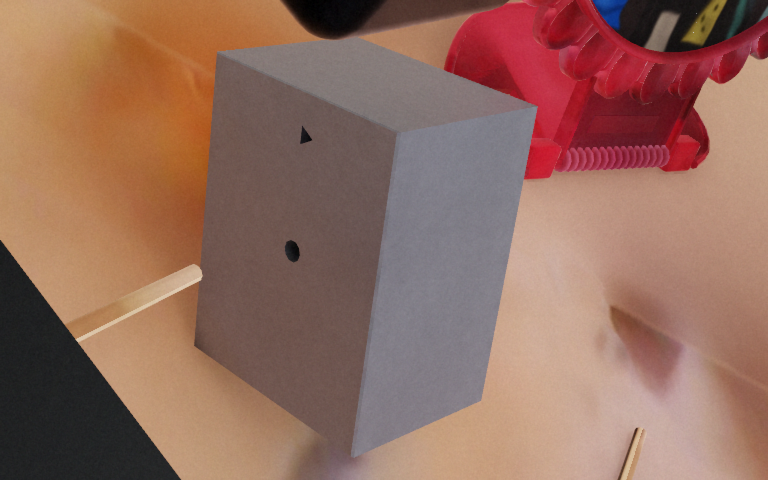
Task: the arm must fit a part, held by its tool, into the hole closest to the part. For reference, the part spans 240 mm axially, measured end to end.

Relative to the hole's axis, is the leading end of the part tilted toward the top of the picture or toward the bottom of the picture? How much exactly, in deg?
8° up
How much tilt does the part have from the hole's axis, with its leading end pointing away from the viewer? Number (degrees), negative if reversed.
12
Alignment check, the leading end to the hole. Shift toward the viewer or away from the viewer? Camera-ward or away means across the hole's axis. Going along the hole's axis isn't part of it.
Toward
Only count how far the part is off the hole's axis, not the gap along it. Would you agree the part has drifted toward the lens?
No
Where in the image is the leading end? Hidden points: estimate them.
(195, 272)
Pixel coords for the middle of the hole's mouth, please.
(292, 251)
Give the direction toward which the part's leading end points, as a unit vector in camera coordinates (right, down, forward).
[0.50, -0.29, 0.82]
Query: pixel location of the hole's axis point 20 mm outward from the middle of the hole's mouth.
(221, 270)
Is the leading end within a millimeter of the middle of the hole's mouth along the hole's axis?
No
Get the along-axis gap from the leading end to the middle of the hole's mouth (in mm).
24.9
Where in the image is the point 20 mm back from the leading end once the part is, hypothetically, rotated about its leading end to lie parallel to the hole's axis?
(114, 294)
